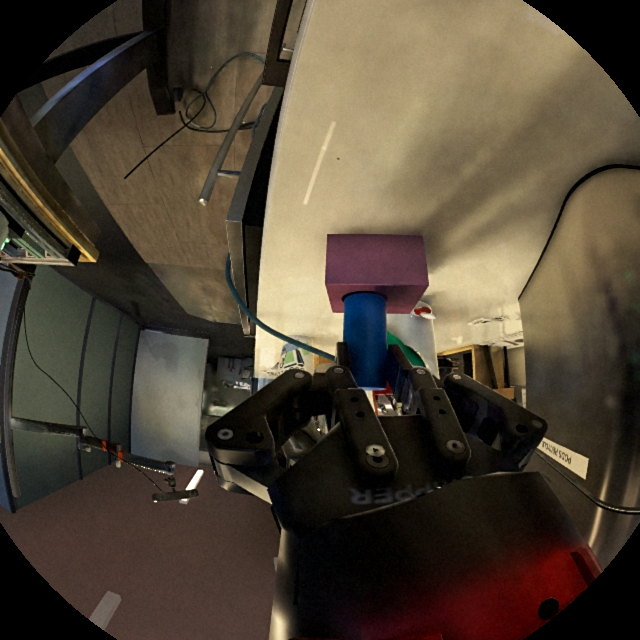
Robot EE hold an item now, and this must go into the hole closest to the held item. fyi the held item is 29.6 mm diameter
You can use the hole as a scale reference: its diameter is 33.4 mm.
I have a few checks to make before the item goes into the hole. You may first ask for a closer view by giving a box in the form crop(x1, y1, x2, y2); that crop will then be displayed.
crop(270, 240, 430, 400)
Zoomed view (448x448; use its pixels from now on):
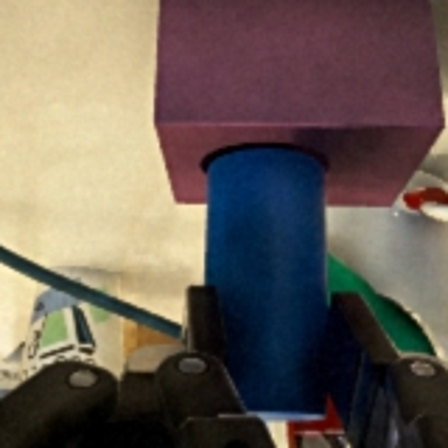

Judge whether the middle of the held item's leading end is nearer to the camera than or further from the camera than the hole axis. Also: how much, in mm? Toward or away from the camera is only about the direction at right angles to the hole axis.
nearer, 2.2 mm

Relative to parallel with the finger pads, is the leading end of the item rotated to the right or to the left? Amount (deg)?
right, 1°

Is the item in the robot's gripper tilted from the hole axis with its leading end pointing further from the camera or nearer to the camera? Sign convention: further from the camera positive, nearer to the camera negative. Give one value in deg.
+4

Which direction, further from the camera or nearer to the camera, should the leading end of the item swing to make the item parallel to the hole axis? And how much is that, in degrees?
nearer, 4°
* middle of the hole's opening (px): (265, 166)
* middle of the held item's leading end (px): (266, 171)
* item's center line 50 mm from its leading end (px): (264, 371)
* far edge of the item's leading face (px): (266, 193)
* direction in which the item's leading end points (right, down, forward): [0.06, -0.94, 0.32]
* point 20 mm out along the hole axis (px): (264, 242)
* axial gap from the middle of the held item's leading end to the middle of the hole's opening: 2.1 mm
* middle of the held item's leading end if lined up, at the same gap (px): (265, 174)
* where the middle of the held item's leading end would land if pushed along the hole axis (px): (266, 163)
